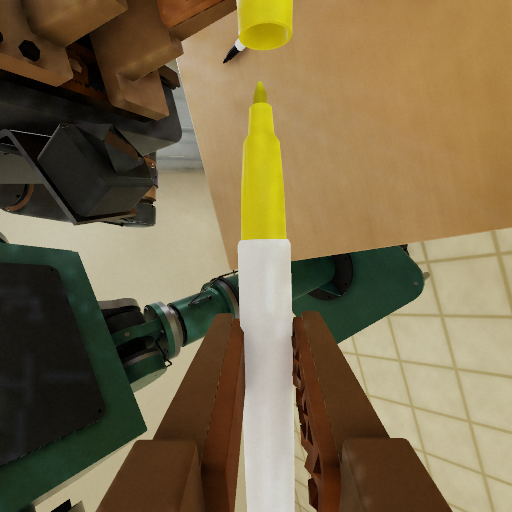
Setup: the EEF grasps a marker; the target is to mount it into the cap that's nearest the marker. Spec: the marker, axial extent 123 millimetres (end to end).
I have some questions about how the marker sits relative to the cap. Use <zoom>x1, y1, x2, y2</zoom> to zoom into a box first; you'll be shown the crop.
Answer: <zoom>130, 0, 360, 230</zoom>
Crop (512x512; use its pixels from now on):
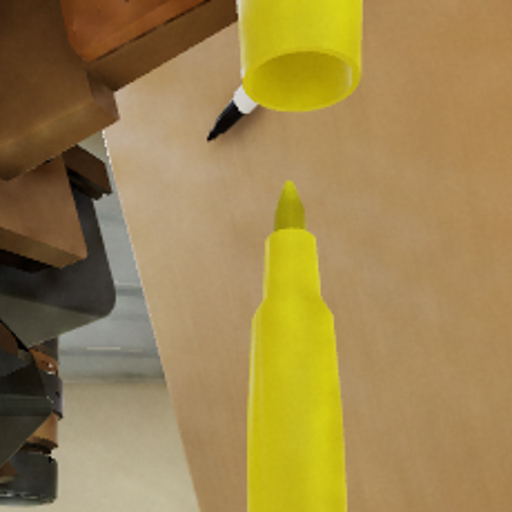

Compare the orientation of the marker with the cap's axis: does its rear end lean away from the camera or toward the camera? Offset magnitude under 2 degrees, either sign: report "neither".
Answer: toward

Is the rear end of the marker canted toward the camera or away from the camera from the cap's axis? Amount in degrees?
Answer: toward, 14 degrees

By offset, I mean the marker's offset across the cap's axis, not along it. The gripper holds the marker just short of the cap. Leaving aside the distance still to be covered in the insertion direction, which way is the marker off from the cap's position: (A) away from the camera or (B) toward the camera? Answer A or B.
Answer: B

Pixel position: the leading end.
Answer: (289, 183)

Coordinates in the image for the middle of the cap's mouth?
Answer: (301, 82)

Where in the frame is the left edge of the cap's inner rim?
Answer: (249, 85)

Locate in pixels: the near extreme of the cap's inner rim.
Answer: (301, 51)

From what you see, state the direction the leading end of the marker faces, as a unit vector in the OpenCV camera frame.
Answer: [-0.03, -1.00, -0.01]

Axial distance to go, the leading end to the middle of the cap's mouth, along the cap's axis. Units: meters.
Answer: 0.0130 m

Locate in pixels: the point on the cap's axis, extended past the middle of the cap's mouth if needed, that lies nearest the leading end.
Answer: (304, 212)

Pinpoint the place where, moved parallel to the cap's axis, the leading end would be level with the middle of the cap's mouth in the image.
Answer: (284, 32)

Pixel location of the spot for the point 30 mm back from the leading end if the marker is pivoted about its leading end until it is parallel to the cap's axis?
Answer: (298, 478)

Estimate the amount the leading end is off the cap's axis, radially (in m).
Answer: 0.0092 m
